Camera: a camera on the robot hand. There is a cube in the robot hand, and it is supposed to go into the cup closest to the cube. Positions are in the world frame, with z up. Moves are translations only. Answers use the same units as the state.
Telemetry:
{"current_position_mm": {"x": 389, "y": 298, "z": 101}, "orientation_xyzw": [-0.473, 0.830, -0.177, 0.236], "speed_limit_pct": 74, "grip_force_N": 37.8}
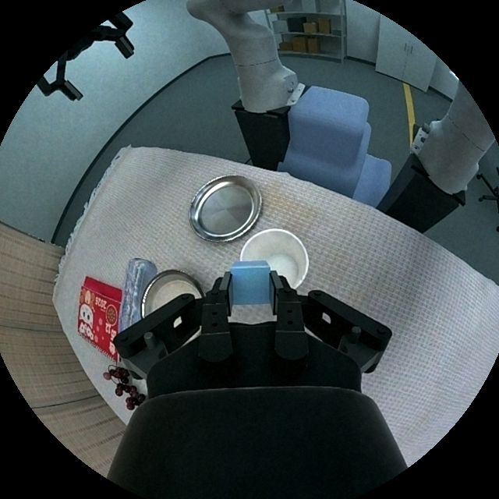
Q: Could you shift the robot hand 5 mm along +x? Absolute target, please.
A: {"x": 394, "y": 298, "z": 101}
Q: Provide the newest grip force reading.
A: 37.8 N
